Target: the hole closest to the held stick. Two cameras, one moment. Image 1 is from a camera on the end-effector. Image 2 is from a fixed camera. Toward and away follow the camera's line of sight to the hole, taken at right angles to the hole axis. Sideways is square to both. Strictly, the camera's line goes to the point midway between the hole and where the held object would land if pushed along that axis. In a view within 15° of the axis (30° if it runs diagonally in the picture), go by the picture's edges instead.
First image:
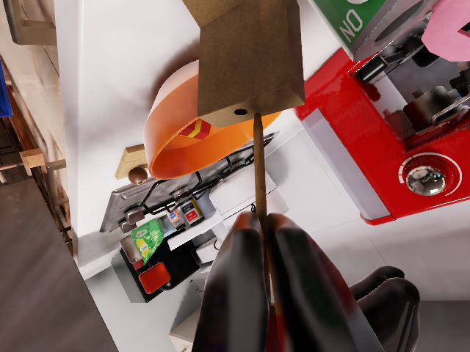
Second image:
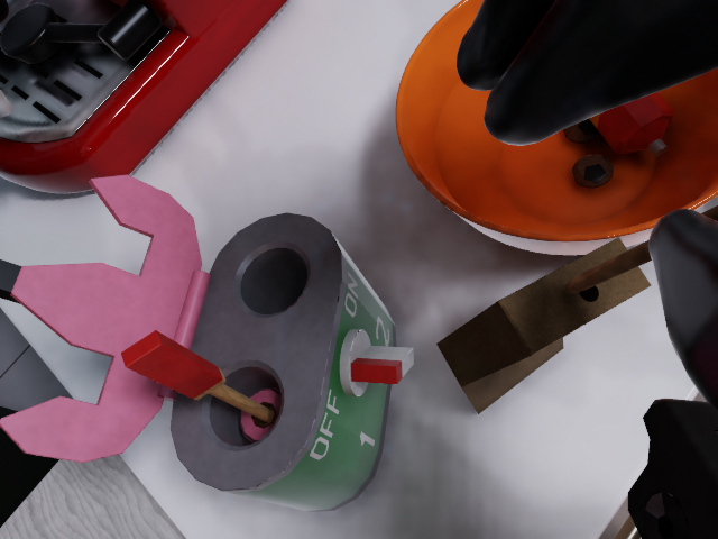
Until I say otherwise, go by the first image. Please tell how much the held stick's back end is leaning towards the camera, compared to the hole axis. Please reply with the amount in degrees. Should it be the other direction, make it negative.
4.1
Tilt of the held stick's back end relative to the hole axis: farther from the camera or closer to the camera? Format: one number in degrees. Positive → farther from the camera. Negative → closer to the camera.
-4.1
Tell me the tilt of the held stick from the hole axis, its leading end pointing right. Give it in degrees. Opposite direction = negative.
-0.9
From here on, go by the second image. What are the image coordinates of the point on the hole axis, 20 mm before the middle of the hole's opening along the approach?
(627, 269)
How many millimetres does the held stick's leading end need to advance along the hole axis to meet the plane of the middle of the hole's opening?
1.1 mm
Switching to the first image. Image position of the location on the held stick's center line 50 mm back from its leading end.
(261, 211)
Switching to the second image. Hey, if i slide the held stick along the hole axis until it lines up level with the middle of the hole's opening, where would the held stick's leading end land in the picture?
(564, 290)
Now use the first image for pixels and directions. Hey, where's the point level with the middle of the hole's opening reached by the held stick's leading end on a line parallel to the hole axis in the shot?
(257, 111)
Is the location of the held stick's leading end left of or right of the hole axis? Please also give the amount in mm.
Right, 8.6 mm
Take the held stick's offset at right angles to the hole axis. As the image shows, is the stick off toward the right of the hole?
Yes
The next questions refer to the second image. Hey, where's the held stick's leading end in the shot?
(566, 289)
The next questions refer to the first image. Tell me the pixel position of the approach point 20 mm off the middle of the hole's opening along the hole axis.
(240, 149)
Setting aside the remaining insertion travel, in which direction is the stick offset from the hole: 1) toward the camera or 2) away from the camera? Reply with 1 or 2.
1
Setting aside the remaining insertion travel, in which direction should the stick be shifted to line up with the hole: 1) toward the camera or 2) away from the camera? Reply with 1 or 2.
2
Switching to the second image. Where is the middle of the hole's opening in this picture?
(588, 291)
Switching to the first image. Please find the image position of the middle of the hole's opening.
(240, 112)
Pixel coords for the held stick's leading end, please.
(257, 113)
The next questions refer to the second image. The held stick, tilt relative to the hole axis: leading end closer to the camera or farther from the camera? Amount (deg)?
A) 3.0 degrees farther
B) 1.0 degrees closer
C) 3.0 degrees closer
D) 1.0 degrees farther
A
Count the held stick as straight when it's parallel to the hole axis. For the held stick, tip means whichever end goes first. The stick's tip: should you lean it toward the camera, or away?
toward
